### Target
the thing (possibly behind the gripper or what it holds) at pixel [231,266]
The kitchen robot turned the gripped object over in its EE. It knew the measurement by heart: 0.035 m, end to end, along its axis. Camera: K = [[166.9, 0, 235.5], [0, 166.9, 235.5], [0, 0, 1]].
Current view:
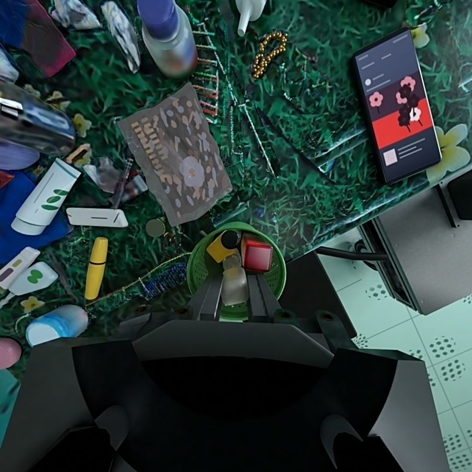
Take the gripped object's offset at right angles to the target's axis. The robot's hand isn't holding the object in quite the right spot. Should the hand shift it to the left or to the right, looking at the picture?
It should shift it to the left.
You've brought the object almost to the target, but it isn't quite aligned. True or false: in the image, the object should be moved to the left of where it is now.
True
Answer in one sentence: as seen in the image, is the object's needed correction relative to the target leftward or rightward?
Its needed correction is leftward.
